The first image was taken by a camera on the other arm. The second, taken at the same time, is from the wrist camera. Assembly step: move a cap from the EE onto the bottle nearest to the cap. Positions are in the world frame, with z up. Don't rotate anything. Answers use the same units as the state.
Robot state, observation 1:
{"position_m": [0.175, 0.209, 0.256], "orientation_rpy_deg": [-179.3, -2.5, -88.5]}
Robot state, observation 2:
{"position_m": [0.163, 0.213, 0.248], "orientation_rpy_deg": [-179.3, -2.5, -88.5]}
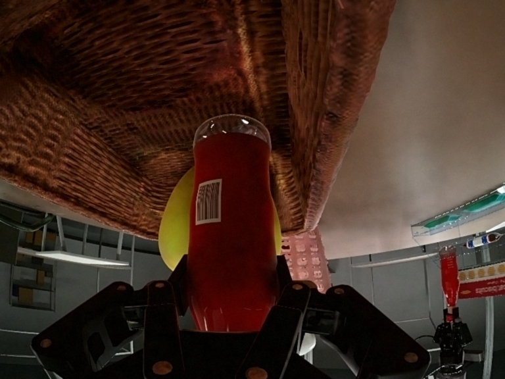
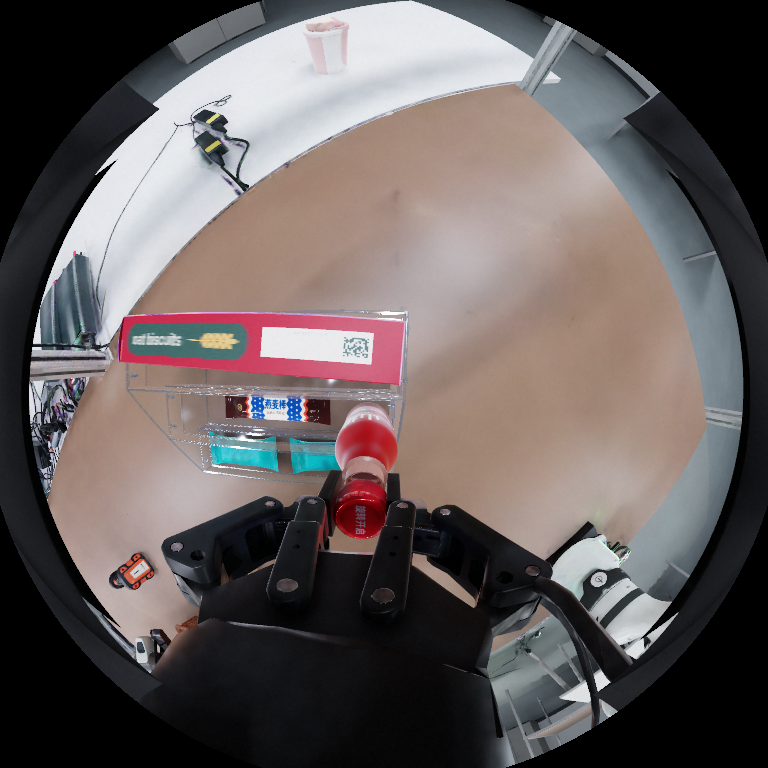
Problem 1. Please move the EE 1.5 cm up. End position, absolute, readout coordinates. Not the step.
[0.163, 0.213, 0.263]
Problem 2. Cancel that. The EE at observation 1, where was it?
[0.175, 0.209, 0.256]
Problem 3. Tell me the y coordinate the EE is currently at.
0.213
